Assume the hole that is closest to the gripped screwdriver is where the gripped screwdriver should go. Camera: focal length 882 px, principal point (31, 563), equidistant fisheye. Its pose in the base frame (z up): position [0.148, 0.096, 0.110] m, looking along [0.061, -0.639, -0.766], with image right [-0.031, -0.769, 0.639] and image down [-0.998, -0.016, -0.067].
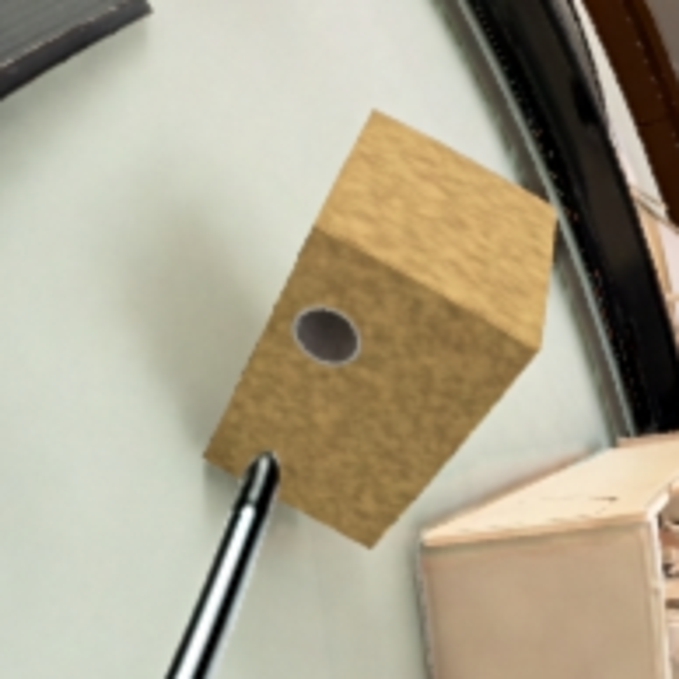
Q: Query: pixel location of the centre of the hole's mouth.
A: (327, 336)

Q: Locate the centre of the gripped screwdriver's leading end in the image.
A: (269, 454)

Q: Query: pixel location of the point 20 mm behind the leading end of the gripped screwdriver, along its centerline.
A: (234, 550)

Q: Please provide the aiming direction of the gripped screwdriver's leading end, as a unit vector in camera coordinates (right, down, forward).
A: [0.40, -0.65, 0.64]

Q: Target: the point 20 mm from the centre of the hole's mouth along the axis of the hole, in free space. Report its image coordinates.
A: (291, 415)

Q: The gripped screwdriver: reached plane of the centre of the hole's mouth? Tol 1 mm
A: No

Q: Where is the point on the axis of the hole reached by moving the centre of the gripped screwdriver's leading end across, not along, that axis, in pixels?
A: (262, 479)

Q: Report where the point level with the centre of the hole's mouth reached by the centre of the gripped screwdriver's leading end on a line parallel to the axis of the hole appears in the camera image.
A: (334, 311)

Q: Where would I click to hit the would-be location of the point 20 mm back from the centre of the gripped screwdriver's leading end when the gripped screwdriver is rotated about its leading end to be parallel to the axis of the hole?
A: (216, 566)

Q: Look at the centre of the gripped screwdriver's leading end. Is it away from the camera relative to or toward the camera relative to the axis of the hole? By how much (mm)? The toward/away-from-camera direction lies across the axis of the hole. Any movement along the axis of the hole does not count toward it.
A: 6 mm toward

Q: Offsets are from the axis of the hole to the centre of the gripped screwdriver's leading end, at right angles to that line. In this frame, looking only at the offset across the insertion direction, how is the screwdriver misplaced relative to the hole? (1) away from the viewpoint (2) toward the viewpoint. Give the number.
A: 2

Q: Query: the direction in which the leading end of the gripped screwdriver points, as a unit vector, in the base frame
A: [0.68, -0.71, -0.19]

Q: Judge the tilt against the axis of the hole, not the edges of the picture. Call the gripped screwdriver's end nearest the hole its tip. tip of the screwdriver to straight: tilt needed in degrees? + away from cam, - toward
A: -12°

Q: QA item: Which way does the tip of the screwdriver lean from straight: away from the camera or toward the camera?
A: The tip leans 12° away from the camera.

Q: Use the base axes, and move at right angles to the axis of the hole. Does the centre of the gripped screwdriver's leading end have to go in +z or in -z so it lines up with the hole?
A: -z

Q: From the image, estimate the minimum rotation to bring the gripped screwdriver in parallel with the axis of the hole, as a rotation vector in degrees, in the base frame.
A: [-7, -8, 6]

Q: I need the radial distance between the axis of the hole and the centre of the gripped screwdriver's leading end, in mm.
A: 6
